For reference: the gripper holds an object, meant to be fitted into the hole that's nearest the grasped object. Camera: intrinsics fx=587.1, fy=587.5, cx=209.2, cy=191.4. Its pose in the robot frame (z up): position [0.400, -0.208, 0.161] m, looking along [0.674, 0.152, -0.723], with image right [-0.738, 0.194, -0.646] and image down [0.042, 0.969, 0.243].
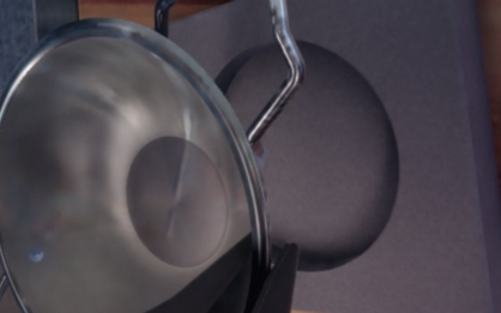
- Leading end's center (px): [175, 201]
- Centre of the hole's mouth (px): [285, 160]
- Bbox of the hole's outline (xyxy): [197, 39, 398, 271]
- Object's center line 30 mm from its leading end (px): [97, 223]
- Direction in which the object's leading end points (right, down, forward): [0.60, -0.17, 0.78]
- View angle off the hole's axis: 35.7°
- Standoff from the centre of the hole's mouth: 47.4 mm
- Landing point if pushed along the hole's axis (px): [269, 166]
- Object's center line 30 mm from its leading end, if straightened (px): [92, 231]
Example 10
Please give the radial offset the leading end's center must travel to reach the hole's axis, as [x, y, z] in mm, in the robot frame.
[-7.2, -1.5, 0.0]
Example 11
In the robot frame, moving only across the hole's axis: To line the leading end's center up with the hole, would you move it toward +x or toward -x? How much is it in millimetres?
-x, 7.2 mm
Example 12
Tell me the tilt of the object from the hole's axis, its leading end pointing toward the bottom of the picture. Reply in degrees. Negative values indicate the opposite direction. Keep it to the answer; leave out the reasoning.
3.0
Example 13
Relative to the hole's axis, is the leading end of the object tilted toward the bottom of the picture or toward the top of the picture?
Down
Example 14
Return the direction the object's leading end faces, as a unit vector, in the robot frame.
[0.08, 0.07, -0.99]
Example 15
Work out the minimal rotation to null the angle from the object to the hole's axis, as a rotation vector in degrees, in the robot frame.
[-4, 5, 0]
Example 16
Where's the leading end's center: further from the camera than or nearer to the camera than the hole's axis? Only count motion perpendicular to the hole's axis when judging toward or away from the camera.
Further
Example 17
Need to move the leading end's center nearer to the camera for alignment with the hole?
Yes
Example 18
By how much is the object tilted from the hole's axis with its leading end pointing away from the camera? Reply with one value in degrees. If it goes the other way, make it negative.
5.4
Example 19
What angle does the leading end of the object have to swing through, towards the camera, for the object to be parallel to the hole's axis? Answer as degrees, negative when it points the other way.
5.4
